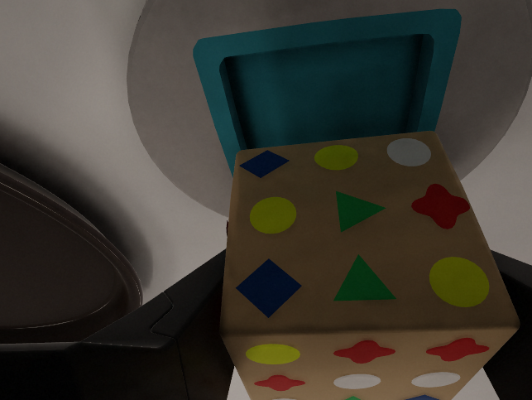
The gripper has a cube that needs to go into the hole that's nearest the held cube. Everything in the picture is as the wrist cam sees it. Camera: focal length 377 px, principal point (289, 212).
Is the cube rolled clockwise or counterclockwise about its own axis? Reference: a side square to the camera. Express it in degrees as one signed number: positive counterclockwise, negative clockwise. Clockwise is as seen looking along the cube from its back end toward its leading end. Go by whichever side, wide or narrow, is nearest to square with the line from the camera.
-2.9
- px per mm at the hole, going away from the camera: 2.4

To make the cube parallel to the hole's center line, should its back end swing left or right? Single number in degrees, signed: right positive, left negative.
1.0

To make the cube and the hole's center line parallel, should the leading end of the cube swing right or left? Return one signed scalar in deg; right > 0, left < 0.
-1.0
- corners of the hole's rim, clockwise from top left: (211, 58), (438, 27), (408, 179), (255, 196)
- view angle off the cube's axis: 48.1°

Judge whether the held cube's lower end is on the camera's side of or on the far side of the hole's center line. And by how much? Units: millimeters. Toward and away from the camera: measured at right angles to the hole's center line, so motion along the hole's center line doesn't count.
18.0 mm to the far side

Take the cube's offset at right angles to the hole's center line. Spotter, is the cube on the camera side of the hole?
No
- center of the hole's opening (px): (327, 130)
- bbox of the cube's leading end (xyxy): [235, 127, 435, 257]
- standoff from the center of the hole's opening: 16.7 mm
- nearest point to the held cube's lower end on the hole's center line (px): (332, 168)

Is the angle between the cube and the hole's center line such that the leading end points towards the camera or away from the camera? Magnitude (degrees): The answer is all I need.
5.0° away
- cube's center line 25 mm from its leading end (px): (343, 267)
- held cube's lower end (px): (336, 204)
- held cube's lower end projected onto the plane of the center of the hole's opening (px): (331, 167)
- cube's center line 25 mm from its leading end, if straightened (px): (346, 271)
